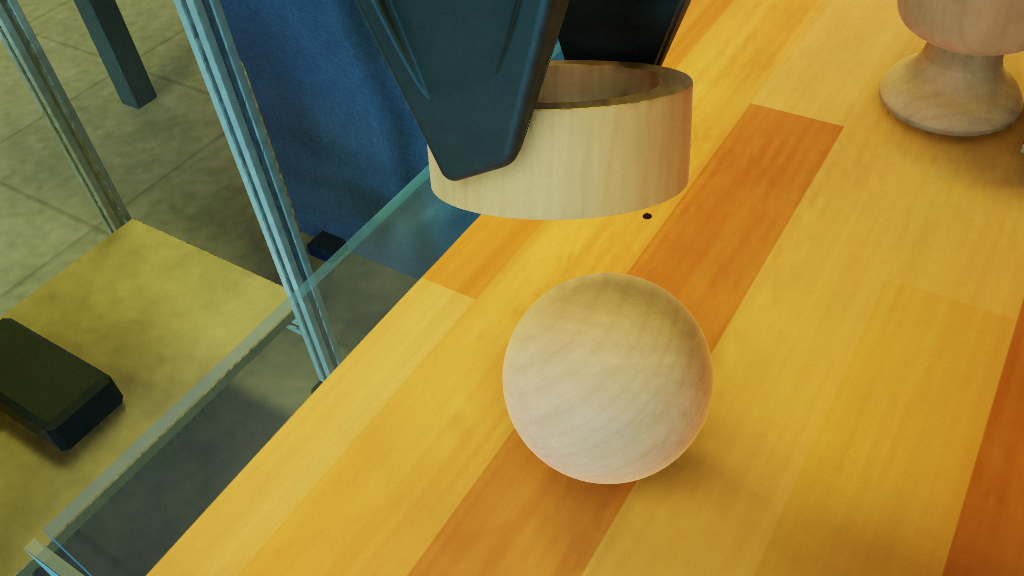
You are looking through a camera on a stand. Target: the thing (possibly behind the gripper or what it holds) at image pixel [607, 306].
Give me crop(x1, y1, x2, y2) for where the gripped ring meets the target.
crop(380, 30, 790, 440)
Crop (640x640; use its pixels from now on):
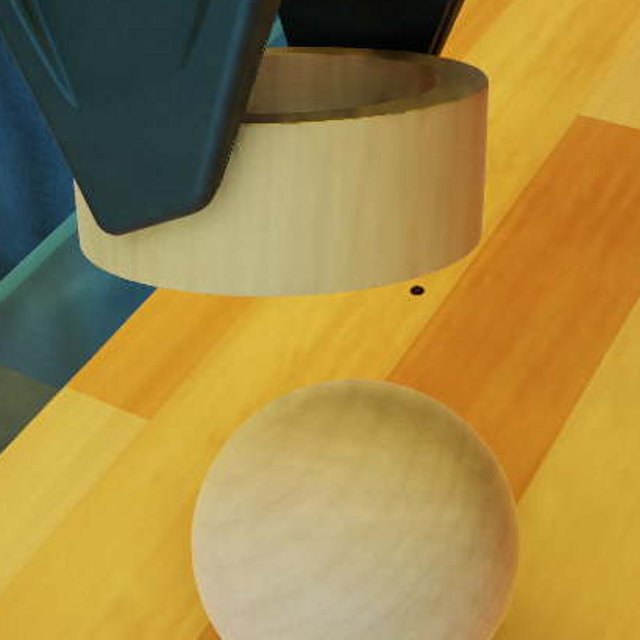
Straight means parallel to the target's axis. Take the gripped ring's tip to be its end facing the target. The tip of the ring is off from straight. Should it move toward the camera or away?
away
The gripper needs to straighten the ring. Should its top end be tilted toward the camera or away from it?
toward
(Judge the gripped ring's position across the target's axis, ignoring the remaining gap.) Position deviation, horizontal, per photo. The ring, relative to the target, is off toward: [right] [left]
Left
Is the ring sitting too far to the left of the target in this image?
Yes
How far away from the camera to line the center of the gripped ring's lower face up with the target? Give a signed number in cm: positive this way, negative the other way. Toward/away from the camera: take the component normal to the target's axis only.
-0.41
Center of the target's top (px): (354, 431)
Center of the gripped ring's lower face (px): (278, 231)
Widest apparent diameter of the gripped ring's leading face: 401 px
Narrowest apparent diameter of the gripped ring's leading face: 115 px
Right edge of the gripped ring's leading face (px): (480, 227)
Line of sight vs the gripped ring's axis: 74°
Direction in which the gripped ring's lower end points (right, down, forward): [0.04, 0.91, 0.40]
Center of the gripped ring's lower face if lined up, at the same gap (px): (355, 254)
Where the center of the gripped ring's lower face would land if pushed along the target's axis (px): (287, 406)
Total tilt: 22°
